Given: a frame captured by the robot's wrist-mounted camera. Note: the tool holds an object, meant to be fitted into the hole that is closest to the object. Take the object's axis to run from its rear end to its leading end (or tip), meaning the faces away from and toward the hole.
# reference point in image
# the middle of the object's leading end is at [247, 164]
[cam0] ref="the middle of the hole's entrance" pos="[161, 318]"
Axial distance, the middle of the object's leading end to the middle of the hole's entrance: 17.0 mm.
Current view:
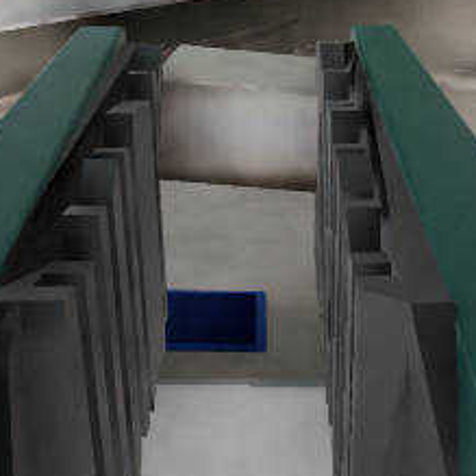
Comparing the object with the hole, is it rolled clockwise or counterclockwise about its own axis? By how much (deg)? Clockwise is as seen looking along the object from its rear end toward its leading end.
clockwise, 9°

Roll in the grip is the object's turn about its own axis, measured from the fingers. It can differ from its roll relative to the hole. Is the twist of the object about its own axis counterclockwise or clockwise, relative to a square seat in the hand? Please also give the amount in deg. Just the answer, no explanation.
clockwise, 10°

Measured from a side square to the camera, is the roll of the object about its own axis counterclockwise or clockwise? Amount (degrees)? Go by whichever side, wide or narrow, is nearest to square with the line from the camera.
clockwise, 10°

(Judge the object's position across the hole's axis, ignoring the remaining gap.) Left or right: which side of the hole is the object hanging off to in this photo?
right

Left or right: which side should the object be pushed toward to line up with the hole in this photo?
left

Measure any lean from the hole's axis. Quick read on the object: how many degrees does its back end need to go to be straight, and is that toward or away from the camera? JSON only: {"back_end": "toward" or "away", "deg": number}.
{"back_end": "away", "deg": 8}

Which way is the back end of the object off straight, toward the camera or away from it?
Toward the camera, by 8°.

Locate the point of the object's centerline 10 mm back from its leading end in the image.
[248, 68]

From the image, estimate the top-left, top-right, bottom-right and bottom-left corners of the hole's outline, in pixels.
[77, 290], [257, 293], [256, 349], [50, 346]

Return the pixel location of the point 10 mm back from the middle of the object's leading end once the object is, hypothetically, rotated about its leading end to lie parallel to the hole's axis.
[249, 64]

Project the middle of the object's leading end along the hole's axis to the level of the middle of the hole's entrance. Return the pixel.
[243, 321]
